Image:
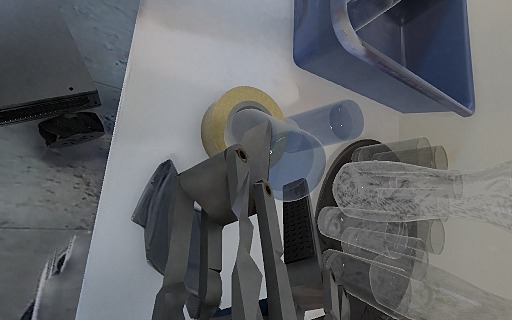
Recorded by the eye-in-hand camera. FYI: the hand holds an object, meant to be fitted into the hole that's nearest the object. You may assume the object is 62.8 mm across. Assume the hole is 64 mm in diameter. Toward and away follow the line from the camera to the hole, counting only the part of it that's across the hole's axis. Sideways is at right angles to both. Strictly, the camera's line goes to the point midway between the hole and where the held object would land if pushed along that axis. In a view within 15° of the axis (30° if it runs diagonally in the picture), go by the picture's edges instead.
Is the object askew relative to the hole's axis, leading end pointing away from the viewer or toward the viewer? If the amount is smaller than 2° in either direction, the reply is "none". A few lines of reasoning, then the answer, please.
Leading end at [249, 135]
50 mm back along its center line: [263, 145]
If it were straight, that would be at [274, 126]
The difference has a component of 13.8 px toward the viewer
At about 0.79 px/mm, that's 13.8 / 0.79 = 17.5 mm
Its tail end leans asin(17.5 / 50) = 20° that way, so its leading end points away from the viewer
Answer: away

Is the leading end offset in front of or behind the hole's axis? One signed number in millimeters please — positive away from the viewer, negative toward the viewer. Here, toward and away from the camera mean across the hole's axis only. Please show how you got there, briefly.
Leading end at [249, 135], hole at [253, 129]
Gap along the axis ≈ 17.7 mm
Pushed straight in, it lands at [242, 137]
Its miss has a component of 12.8 px toward the viewer
Scale that way ≈ 0.65 px/mm
Offset = 12.8 / 0.65 = 19.7 mm
Answer: -19.7

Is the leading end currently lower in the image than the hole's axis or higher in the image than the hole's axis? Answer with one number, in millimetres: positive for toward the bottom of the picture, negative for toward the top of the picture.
5.0
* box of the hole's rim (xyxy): [231, 105, 272, 153]
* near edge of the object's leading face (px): [224, 141]
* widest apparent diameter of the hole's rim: 48 px
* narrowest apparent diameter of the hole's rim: 40 px
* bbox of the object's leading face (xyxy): [224, 108, 273, 159]
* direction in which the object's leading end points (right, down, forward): [-0.29, -0.31, 0.91]
